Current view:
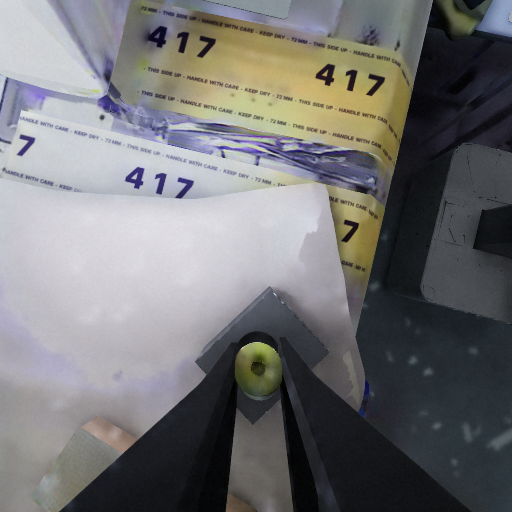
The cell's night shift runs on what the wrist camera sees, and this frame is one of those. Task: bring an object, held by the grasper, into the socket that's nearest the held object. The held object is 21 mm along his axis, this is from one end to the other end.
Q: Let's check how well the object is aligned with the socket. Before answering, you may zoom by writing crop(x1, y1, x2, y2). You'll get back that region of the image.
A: crop(190, 310, 340, 460)
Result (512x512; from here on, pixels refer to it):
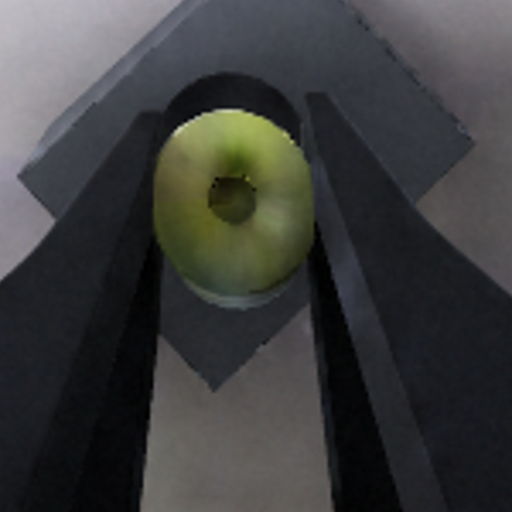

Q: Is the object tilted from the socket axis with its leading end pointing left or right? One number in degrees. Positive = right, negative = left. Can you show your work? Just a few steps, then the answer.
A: Leading end at (234, 223)
20 mm back along its center line: (232, 192)
If it were straight, that would be at (234, 309)
The difference has a component of 2.0 px left
At about 8.82 px/mm, that's 2.0 / 8.82 = 0.2 mm
Its rear end leans asin(0.2 / 20) = 1° that way, so its leading end points right
Final answer: 1

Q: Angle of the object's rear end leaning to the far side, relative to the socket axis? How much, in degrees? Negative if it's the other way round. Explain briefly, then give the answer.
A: Leading end at (234, 223)
20 mm back along its center line: (232, 192)
If it were straight, that would be at (234, 309)
The difference has a component of 101.1 px to the near side
At about 8.92 px/mm, that's 101.1 / 8.92 = 11.3 mm
Its rear end leans asin(11.3 / 20) = 34° that way, so its leading end points to the far side
Final answer: -34

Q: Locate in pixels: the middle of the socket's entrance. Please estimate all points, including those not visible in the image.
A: (232, 151)

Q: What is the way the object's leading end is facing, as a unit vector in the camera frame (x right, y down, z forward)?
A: [0.02, 0.59, 0.81]

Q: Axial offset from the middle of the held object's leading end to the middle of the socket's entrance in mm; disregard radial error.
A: 25.8 mm

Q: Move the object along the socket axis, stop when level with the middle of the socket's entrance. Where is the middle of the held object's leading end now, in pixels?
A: (234, 150)
